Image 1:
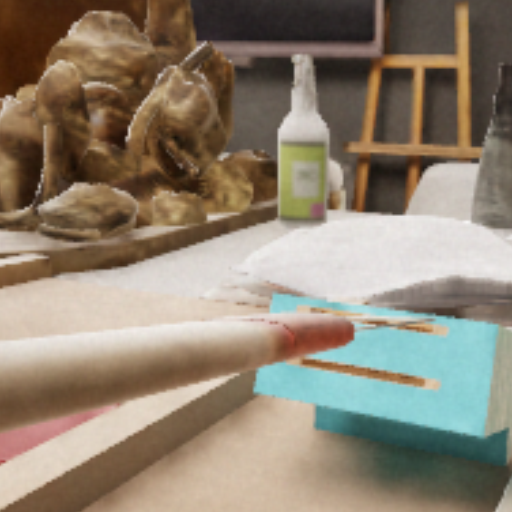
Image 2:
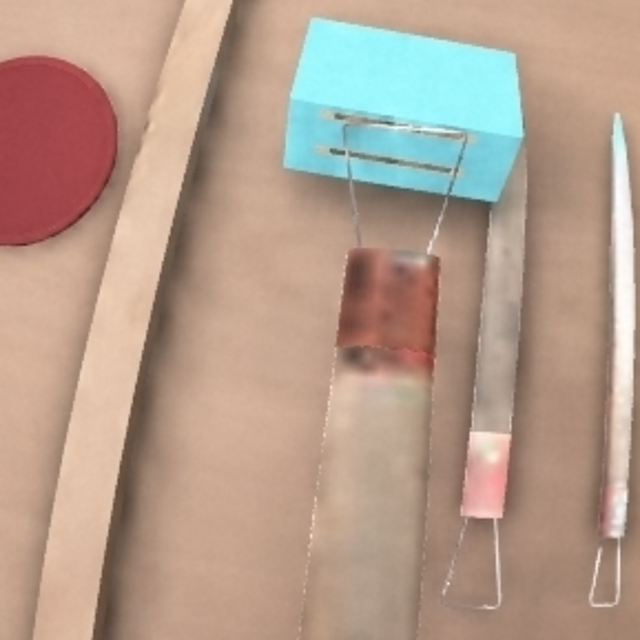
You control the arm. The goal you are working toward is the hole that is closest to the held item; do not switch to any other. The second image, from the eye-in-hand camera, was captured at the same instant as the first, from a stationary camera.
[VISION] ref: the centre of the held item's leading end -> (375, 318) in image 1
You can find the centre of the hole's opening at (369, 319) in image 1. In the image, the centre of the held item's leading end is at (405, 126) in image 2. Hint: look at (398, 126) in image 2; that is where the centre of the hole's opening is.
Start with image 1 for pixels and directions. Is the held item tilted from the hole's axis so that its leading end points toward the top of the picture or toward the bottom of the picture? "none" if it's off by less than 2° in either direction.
Up
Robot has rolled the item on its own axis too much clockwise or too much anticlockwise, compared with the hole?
anticlockwise
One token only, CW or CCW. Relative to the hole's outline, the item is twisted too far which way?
CCW
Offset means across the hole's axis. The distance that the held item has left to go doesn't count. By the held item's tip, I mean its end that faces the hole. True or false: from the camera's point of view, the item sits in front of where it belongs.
True
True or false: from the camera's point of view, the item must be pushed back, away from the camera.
True
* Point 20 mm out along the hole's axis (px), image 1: (345, 313)
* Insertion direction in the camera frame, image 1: [0.28, 0.21, 0.93]
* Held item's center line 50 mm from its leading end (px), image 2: (394, 260)
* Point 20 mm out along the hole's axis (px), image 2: (395, 170)
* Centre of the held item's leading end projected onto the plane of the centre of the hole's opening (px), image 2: (405, 126)
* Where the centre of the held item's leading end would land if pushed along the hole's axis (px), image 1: (376, 318)
